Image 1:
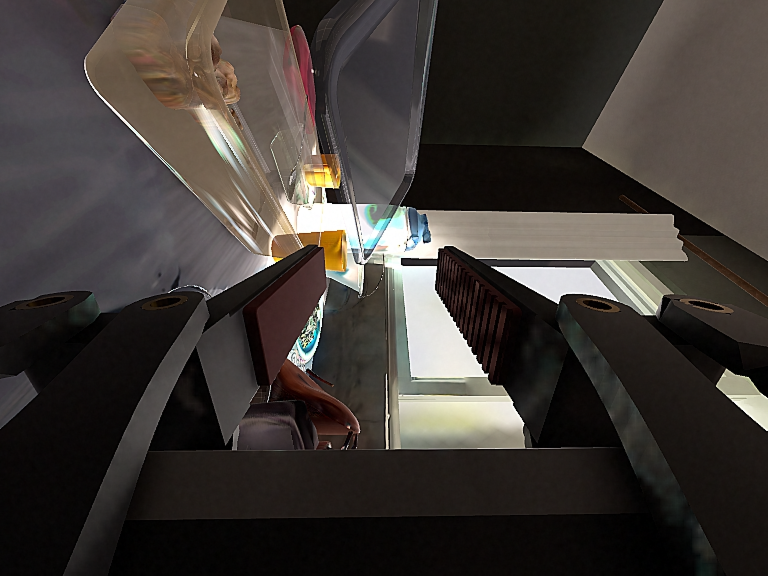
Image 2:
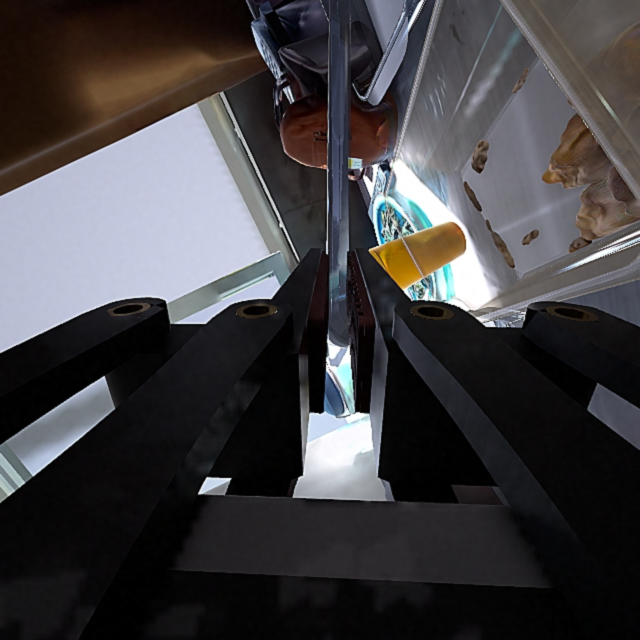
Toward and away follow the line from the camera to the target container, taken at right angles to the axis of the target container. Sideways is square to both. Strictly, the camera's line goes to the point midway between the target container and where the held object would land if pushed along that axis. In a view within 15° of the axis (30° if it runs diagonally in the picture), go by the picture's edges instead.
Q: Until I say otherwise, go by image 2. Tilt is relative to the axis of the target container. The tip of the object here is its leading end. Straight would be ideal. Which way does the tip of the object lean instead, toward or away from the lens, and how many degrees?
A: Toward the lens, 7°

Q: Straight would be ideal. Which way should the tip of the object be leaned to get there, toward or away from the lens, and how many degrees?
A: Away from the lens, 7°

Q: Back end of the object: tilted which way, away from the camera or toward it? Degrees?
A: Away from the camera, 7°

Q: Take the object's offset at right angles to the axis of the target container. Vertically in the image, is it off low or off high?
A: High

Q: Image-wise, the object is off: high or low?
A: High

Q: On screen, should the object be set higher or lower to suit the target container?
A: lower

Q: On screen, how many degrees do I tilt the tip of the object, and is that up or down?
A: 25°, up

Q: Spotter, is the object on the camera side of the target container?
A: Yes

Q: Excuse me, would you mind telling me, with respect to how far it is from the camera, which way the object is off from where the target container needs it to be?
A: Too near the camera

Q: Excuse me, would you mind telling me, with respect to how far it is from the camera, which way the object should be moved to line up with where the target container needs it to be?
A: Farther from the camera
